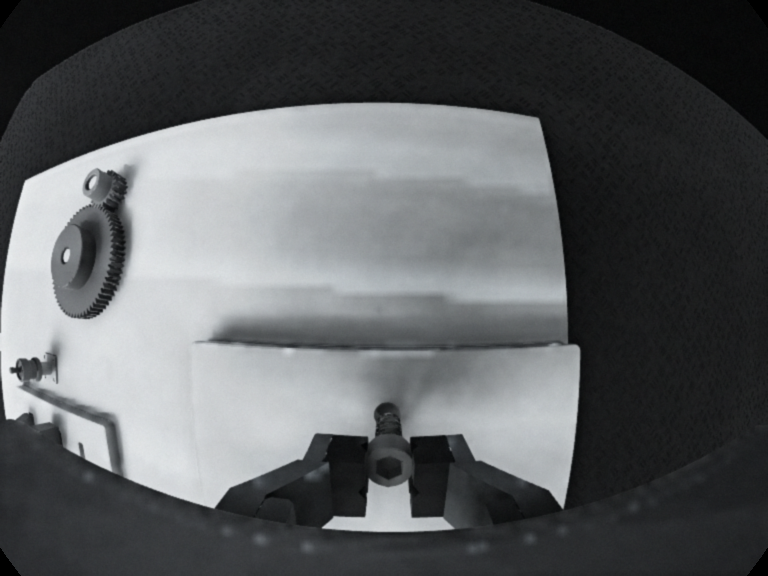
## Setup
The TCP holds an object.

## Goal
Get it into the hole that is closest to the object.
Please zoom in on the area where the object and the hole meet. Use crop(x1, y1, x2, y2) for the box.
crop(340, 380, 440, 480)
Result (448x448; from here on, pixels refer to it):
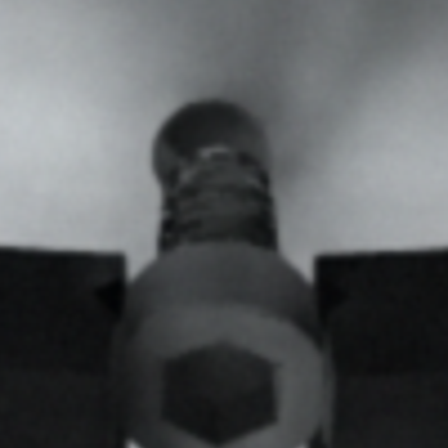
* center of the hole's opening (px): [212, 157]
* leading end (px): [217, 193]
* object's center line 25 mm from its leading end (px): [219, 366]
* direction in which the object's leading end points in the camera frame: [0.01, -0.02, 1.00]
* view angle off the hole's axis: 15 degrees
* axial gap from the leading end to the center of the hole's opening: 2.4 mm
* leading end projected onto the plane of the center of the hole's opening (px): [217, 184]

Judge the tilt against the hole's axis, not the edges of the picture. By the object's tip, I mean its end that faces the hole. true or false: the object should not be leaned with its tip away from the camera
false

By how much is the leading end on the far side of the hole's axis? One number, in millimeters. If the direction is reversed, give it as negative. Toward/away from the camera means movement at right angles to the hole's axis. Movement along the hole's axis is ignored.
2.3

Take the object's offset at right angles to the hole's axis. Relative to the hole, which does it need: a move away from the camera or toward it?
toward

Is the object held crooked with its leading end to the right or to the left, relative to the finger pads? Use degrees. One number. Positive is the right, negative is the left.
0
